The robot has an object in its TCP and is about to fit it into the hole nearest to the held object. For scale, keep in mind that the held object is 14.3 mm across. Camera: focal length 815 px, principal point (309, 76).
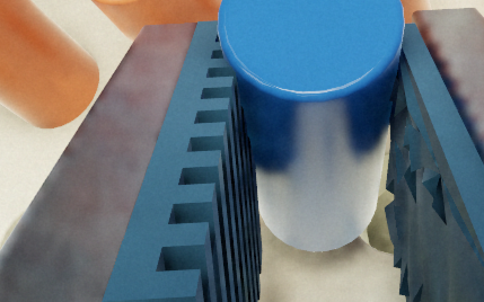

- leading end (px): (317, 194)
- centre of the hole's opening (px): (400, 200)
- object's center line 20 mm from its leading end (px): (314, 125)
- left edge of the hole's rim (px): (347, 205)
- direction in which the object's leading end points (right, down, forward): [0.02, 0.47, 0.88]
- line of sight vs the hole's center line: 20°
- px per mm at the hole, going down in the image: 7.4

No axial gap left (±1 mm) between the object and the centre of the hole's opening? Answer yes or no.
no
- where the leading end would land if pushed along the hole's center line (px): (338, 220)

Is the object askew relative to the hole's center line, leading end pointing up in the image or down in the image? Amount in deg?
1° down

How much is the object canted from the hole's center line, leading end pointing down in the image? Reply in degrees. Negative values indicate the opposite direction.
1

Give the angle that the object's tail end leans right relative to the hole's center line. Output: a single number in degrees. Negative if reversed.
14

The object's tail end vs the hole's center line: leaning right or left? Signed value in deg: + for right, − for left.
14

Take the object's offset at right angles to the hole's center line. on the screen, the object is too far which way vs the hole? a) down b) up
a
